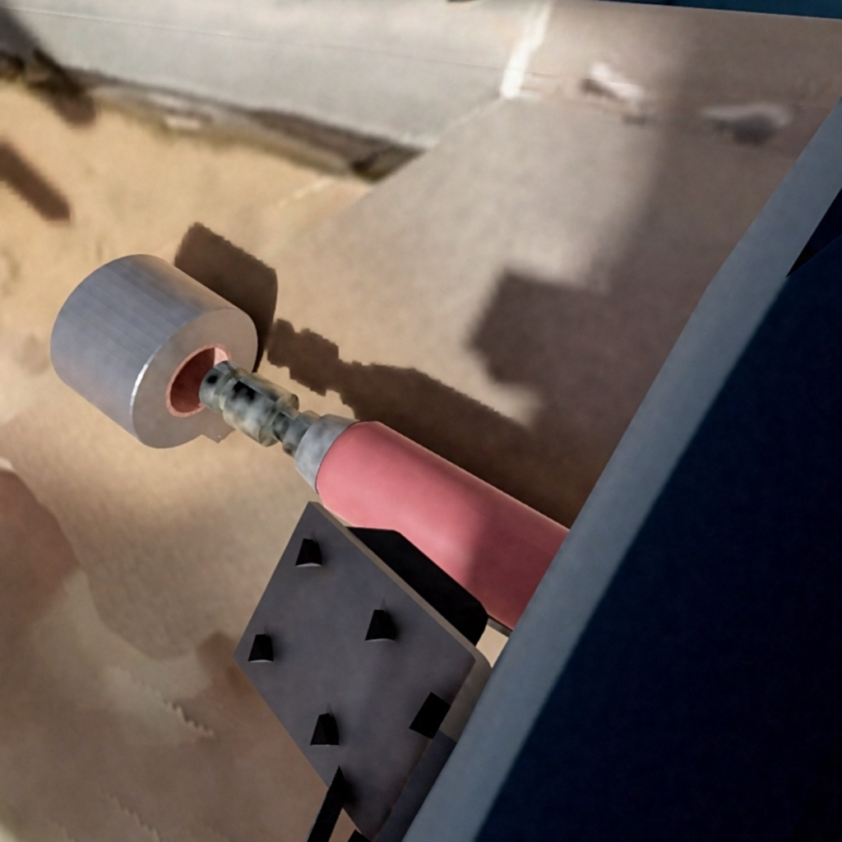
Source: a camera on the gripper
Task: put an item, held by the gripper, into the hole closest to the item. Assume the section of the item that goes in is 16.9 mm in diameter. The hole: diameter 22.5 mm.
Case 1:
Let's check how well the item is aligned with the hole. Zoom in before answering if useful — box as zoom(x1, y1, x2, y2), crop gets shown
zoom(110, 280, 370, 540)
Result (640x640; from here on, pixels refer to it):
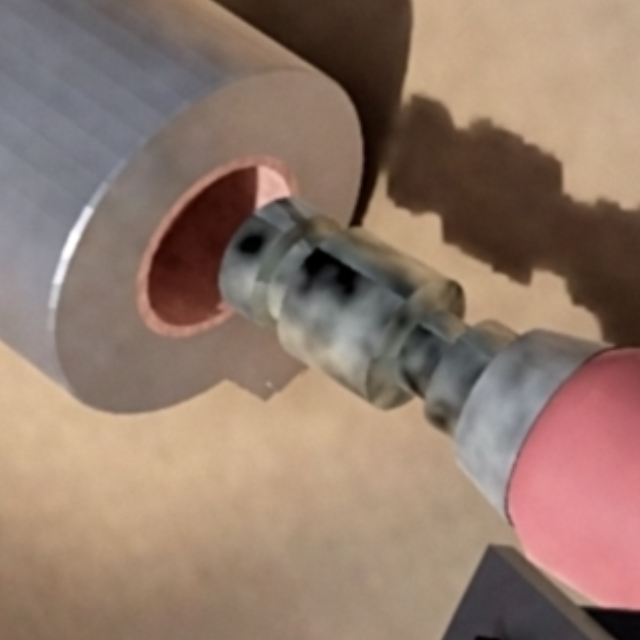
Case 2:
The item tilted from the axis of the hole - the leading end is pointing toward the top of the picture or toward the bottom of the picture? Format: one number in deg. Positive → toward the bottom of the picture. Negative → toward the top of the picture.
+3
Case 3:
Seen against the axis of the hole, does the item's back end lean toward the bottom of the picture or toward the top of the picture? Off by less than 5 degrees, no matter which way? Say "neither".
neither
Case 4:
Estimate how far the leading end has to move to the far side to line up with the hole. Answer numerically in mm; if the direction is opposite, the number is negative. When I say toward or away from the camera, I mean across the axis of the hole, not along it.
+4.3
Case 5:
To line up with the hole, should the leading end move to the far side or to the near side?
far side
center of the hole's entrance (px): (221, 247)
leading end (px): (260, 249)
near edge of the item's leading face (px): (230, 227)
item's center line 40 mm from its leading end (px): (528, 412)
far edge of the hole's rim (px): (262, 275)
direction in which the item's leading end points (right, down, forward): [-0.83, -0.47, 0.30]
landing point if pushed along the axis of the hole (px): (217, 219)
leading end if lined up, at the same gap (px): (264, 277)
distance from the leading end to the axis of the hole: 5.0 mm
